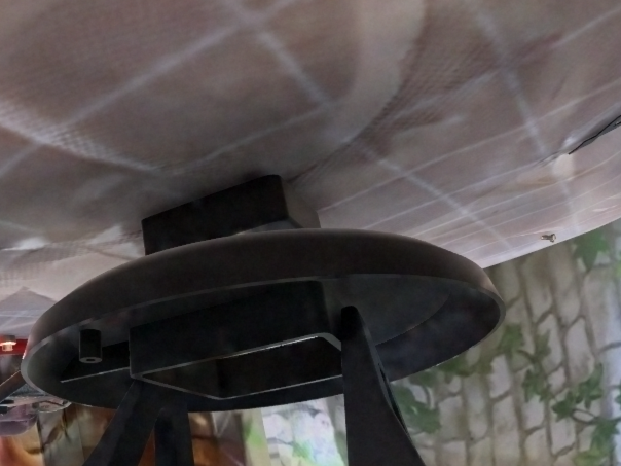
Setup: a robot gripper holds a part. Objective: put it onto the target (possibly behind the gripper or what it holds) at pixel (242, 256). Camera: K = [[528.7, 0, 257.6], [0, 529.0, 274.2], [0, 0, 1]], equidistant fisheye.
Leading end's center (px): [253, 326]
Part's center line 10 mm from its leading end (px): [257, 360]
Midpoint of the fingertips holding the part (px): [253, 342]
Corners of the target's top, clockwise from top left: [140, 263], [286, 216], [329, 250], [210, 284]
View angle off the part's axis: 73°
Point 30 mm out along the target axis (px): [260, 349]
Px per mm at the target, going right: 3.2
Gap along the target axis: 24 mm
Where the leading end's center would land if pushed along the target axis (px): [237, 244]

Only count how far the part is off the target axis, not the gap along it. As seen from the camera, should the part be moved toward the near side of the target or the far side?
far

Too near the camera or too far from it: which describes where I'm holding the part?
Too near the camera.

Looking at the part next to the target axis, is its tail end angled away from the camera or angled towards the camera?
Towards

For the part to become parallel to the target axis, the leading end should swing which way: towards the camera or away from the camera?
Towards

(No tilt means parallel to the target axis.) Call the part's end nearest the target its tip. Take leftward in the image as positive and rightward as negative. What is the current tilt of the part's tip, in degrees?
-4°

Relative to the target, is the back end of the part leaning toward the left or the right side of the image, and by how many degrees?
Toward the left side, 4 degrees
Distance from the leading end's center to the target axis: 13 mm
